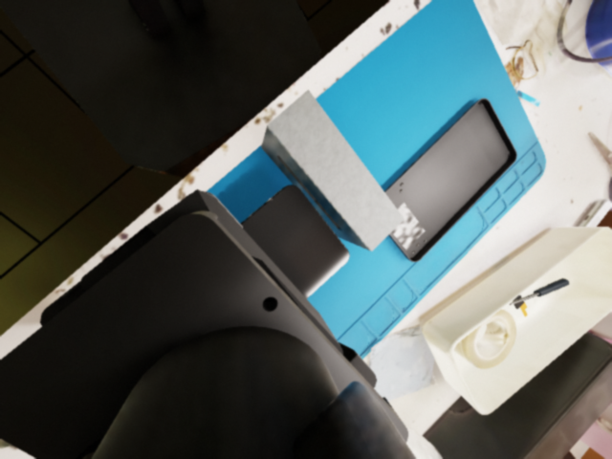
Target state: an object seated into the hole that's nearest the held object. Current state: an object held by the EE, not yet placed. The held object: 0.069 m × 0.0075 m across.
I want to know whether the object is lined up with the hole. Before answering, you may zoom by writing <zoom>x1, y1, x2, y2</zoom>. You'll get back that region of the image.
<zoom>210, 100, 430, 320</zoom>
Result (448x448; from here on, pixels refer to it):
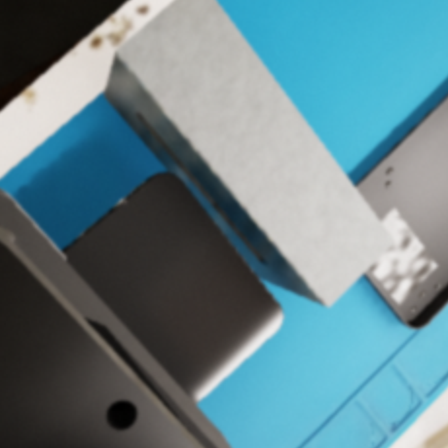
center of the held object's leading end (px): (230, 243)
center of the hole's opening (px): (204, 192)
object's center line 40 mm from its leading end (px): (141, 321)
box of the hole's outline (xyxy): [135, 110, 270, 266]
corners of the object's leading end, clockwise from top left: (169, 170), (174, 169), (287, 312), (278, 308)
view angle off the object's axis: 80.0°
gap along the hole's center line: 6 mm
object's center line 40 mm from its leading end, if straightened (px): (144, 325)
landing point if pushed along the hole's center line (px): (243, 231)

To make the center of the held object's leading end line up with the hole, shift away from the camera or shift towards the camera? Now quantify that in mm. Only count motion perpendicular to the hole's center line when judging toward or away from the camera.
Can't tell exactly from this view: probably between 2 mm towards and 12 mm away. A closer look or another angle would help.

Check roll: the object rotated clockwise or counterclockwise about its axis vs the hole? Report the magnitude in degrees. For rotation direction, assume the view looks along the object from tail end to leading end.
clockwise, 0.3°
